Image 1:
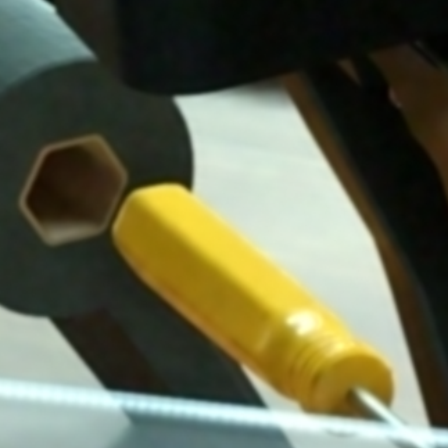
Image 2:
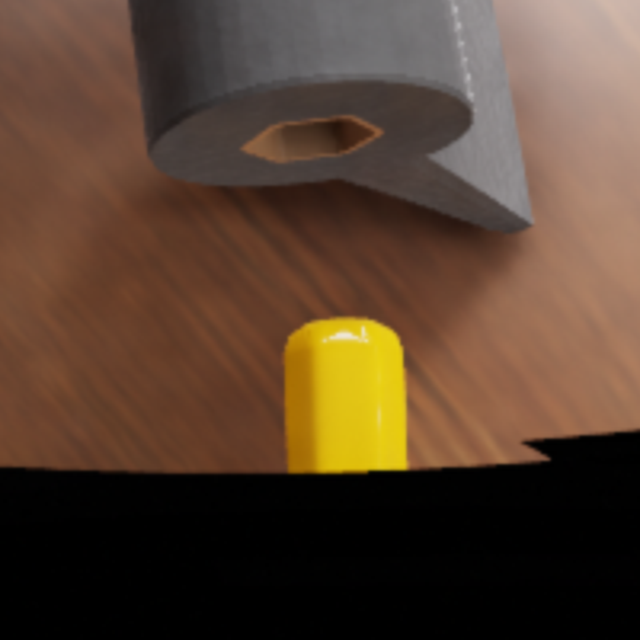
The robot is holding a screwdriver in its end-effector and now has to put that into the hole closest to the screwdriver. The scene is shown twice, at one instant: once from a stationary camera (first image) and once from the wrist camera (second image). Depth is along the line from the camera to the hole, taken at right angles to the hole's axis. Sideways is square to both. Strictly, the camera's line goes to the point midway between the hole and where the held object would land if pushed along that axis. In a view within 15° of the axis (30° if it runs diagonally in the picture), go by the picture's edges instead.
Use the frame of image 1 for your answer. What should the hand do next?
Swing the screwdriver's back end 6 degrees to the far side, pivoting on its leading end. Shift the screwdriver 2.0 mm toward the bottom of the picture and 1.7 mm to the far side. Then slide it straight in.
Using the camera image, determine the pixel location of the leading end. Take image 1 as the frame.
(149, 222)
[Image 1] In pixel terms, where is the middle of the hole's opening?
(73, 190)
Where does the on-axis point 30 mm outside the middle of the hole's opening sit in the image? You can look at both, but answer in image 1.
(207, 289)
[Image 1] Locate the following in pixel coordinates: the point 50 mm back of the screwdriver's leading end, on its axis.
(344, 386)
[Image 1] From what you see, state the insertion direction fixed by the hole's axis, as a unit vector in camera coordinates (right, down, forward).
[-0.42, -0.32, 0.85]
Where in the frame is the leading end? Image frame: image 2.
(342, 321)
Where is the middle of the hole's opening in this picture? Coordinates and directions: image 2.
(312, 140)
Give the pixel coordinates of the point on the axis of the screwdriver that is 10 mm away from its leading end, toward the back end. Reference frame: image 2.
(346, 437)
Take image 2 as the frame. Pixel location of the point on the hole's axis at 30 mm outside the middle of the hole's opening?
(358, 466)
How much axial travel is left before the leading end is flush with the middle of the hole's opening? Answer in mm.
17.4 mm
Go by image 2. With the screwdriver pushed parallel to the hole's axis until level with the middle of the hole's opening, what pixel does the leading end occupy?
(314, 130)
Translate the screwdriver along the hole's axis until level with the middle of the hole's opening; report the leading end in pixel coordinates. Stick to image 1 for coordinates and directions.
(73, 166)
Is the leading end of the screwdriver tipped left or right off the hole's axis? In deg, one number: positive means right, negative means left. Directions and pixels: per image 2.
6
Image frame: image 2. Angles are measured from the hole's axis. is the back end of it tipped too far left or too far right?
left
